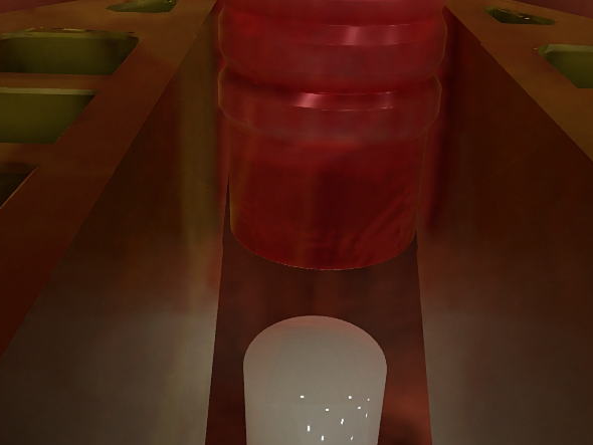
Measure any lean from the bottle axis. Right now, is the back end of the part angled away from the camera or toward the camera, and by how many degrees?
Away from the camera, 7 degrees

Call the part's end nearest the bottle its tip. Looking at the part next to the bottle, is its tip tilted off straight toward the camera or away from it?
Its tip is tilted off toward the camera.

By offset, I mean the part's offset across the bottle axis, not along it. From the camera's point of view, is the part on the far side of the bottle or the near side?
The far side

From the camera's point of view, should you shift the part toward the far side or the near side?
The near side

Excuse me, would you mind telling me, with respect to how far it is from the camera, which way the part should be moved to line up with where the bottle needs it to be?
Nearer the camera
